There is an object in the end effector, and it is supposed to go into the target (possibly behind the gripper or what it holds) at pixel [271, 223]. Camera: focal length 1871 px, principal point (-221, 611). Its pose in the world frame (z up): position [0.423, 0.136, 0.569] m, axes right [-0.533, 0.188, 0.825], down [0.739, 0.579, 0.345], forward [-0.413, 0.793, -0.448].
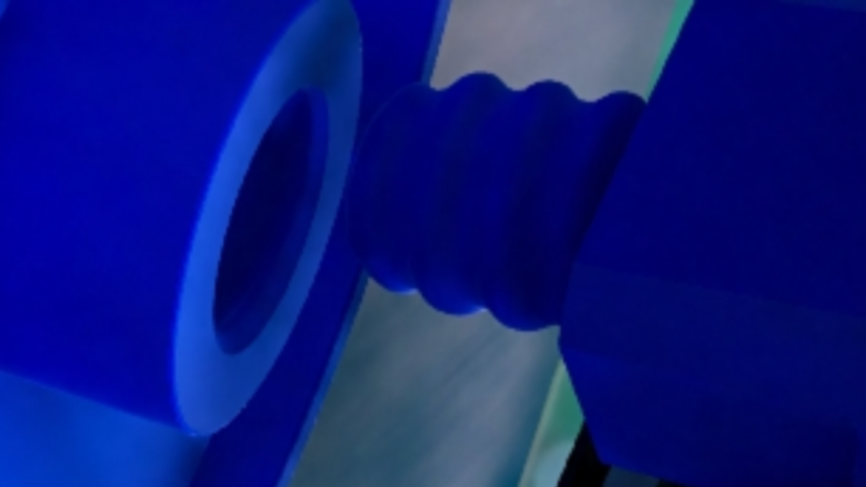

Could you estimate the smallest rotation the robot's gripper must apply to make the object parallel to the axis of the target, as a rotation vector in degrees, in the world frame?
[-8, -4, 0]
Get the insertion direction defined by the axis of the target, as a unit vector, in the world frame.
[0.00, 0.00, -1.00]
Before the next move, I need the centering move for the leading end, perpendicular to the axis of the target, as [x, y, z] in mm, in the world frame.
[7.7, 2.1, 0.0]
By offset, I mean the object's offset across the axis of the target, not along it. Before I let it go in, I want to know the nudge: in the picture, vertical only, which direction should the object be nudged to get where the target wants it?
Down
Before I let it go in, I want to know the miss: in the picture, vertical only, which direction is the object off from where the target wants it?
Up
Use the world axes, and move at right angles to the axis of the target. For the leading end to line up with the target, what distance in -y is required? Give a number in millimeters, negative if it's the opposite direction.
-2
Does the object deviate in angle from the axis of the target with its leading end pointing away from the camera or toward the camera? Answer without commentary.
away
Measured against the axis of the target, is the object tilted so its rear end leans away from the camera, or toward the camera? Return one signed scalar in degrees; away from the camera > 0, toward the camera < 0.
-9
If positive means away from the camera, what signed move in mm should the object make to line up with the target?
-4 mm
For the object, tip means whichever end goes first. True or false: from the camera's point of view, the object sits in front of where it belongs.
False
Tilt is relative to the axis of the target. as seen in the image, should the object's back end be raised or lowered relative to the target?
it should be lowered.
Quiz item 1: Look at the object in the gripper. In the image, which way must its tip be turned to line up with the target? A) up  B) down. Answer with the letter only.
A
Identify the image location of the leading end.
(381, 175)
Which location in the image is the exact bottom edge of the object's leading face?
(355, 267)
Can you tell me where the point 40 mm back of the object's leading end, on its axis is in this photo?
(830, 261)
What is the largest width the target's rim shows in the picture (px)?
275 px
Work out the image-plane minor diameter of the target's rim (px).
77 px
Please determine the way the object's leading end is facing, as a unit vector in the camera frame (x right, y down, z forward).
[-0.75, -0.31, 0.58]
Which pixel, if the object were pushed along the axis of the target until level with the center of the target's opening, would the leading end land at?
(304, 156)
